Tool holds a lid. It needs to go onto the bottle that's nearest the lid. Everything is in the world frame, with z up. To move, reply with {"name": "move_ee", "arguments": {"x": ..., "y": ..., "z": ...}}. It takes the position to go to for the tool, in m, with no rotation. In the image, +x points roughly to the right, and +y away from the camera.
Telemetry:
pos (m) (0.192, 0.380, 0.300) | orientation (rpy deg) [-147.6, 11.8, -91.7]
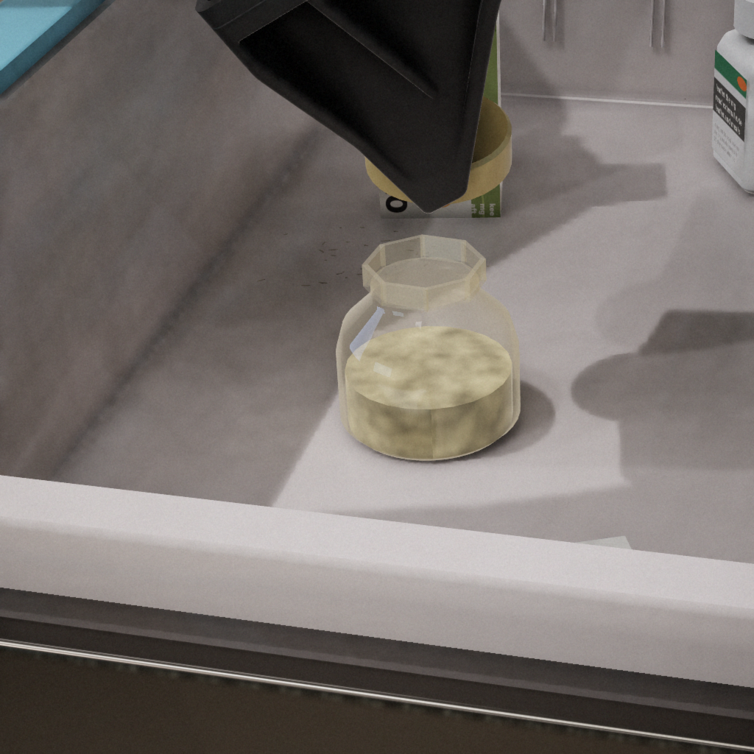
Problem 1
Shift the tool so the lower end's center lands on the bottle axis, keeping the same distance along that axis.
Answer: {"name": "move_ee", "arguments": {"x": 0.188, "y": 0.373, "z": 0.300}}
